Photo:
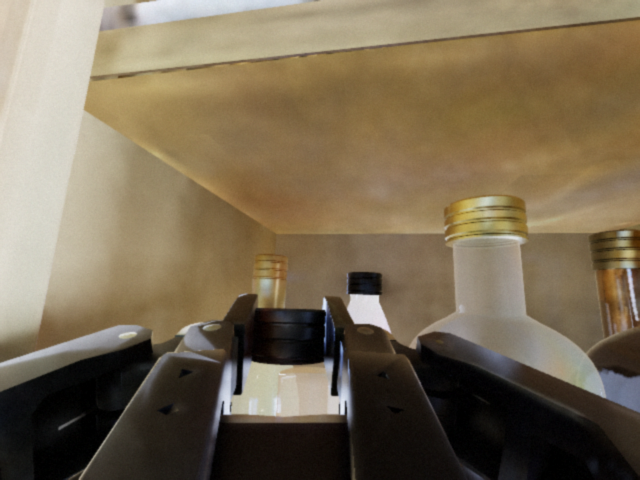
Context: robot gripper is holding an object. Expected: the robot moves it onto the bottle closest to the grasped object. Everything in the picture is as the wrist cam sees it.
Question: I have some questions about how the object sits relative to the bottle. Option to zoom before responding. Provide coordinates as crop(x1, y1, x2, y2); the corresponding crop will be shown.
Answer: crop(200, 240, 380, 420)
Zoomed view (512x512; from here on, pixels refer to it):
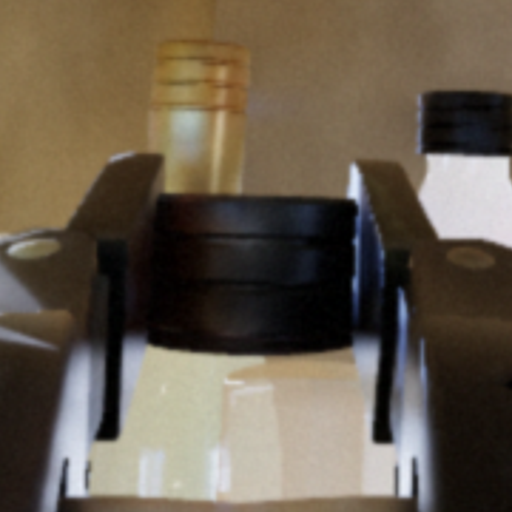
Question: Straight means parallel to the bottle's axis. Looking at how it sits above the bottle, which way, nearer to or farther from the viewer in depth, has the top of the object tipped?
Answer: Away from the viewer
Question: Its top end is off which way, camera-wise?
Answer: Away from the camera.
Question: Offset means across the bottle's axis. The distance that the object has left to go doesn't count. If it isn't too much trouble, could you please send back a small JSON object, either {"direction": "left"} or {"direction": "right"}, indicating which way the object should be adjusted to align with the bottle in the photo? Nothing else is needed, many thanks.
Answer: {"direction": "right"}
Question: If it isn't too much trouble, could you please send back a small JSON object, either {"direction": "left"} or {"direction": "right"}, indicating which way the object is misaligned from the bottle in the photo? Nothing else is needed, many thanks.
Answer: {"direction": "left"}
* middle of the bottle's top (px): [316, 383]
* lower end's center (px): [250, 338]
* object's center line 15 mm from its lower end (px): [256, 224]
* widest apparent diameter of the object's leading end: 221 px
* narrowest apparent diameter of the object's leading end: 33 px
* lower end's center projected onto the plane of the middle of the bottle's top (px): [248, 381]
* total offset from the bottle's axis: 9.2 mm
